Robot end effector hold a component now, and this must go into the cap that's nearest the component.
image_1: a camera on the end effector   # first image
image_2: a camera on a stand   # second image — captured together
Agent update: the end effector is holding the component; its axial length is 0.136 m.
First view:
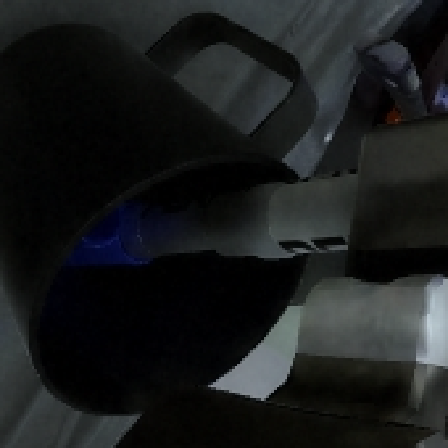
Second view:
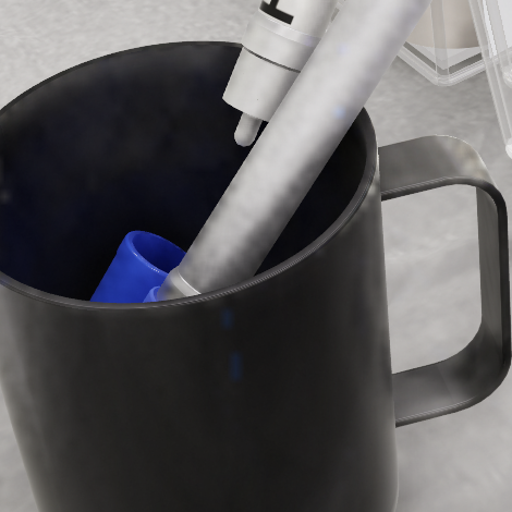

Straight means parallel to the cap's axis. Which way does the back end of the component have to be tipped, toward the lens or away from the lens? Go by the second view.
Toward the lens
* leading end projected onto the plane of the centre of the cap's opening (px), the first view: (115, 231)
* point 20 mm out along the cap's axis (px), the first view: (151, 208)
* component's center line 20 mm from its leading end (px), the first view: (268, 221)
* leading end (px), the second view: (240, 145)
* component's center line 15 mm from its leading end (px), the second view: (269, 75)
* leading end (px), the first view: (205, 227)
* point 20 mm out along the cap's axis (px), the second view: (211, 177)
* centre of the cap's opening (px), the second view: (164, 255)
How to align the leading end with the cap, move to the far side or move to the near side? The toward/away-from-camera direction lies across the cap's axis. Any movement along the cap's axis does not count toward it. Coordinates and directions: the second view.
far side
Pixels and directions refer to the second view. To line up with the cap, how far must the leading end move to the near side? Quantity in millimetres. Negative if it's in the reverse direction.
-7
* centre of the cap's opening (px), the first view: (98, 212)
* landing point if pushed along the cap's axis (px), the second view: (163, 271)
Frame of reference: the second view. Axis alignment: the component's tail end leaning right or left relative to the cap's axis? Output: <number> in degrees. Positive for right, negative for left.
-9
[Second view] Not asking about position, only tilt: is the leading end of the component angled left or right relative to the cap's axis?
right
